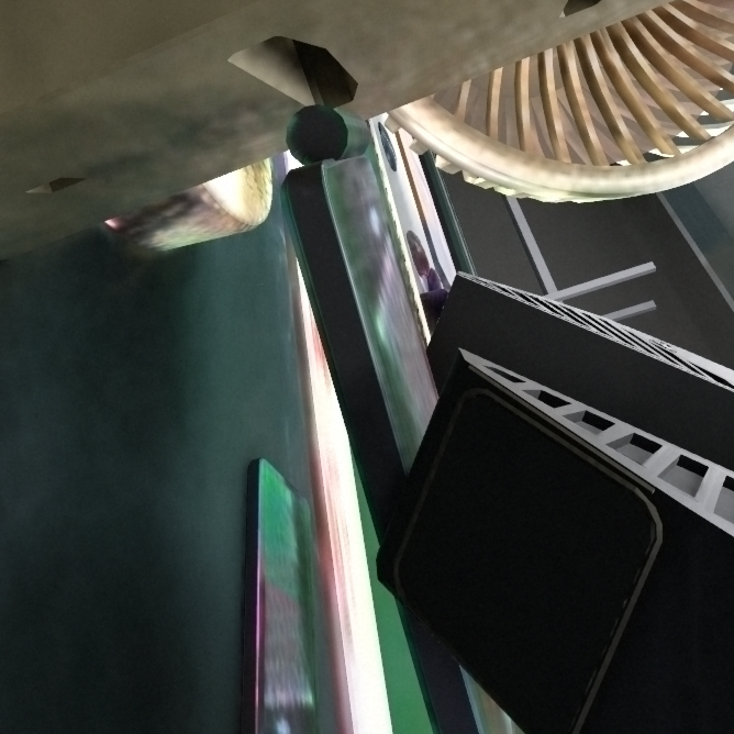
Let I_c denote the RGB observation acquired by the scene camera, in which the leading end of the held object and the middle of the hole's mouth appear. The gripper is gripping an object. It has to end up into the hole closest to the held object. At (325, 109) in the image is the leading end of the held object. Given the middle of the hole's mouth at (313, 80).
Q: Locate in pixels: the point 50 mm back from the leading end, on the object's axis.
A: (413, 415)

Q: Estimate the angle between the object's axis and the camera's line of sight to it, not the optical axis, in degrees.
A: 85°

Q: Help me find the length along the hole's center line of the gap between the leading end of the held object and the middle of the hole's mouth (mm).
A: 5.0 mm

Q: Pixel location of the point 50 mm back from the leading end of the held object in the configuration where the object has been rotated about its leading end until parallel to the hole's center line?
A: (437, 422)

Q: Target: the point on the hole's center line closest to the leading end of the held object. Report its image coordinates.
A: (324, 110)

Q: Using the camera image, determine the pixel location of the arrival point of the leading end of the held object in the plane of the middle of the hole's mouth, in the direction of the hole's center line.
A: (315, 80)

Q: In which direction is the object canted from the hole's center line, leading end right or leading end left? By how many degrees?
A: Right, 4°

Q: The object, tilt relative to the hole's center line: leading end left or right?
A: Right

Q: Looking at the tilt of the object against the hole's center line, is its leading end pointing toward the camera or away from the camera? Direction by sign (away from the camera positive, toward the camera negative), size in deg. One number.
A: -6

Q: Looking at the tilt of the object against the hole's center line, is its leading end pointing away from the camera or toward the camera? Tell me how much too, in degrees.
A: Toward, 6°

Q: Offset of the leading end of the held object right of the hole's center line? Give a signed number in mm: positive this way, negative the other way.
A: 0.2

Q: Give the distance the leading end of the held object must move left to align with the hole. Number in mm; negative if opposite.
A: 0.2

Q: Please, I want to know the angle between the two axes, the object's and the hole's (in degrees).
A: 7°
